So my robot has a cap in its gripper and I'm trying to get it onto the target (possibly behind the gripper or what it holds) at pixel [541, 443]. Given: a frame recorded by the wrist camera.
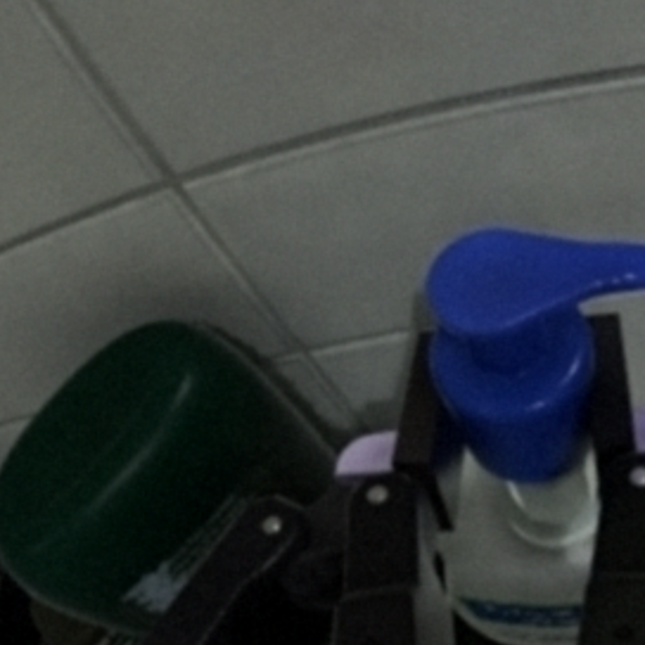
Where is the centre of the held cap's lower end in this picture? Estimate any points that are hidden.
[530, 417]
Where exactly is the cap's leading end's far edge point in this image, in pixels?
[511, 358]
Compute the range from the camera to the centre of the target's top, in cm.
18.3 cm
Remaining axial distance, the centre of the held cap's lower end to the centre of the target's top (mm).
25 mm
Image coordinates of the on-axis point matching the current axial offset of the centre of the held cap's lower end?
[526, 396]
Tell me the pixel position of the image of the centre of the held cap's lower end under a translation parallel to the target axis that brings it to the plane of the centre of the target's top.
[545, 462]
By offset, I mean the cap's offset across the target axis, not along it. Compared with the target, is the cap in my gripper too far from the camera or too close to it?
It's too close to the camera.
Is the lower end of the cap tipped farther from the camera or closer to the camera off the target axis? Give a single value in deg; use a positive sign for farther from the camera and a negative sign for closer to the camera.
1
